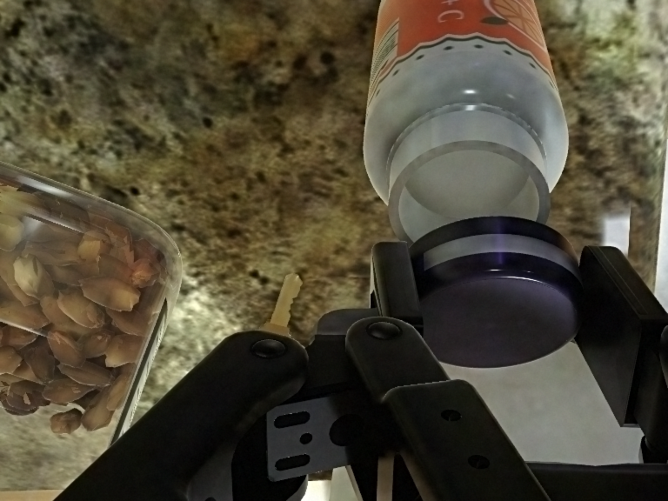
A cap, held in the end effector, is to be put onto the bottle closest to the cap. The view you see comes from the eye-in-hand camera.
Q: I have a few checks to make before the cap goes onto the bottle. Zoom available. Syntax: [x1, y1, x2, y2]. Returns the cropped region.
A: [260, 50, 650, 440]
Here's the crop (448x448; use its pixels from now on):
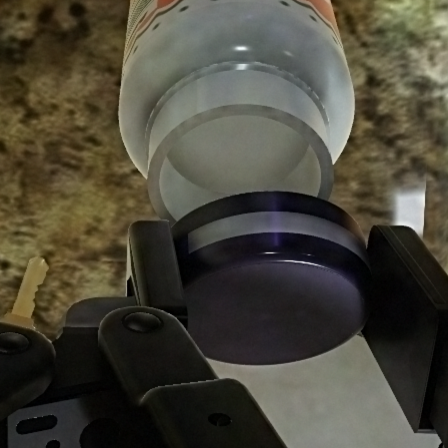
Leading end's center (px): (259, 254)
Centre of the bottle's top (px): (239, 182)
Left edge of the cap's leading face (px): (158, 262)
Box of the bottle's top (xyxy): [146, 103, 333, 253]
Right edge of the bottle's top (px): (334, 174)
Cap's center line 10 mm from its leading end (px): (263, 296)
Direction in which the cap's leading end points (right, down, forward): [0.04, -0.79, 0.61]
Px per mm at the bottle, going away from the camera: 4.1
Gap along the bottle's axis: 7.6 mm
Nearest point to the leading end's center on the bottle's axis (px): (240, 206)
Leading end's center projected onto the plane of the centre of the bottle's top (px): (257, 229)

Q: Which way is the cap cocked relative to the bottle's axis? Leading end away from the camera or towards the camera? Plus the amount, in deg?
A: 13 degrees towards

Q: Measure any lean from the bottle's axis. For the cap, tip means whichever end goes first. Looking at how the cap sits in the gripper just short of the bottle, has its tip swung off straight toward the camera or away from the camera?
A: Its tip has swung 13° toward the camera.

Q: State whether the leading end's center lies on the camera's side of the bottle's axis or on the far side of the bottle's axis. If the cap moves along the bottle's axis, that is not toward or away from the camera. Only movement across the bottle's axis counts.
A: Far side

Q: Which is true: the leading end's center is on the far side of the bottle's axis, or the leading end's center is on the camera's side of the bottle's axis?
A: Far side
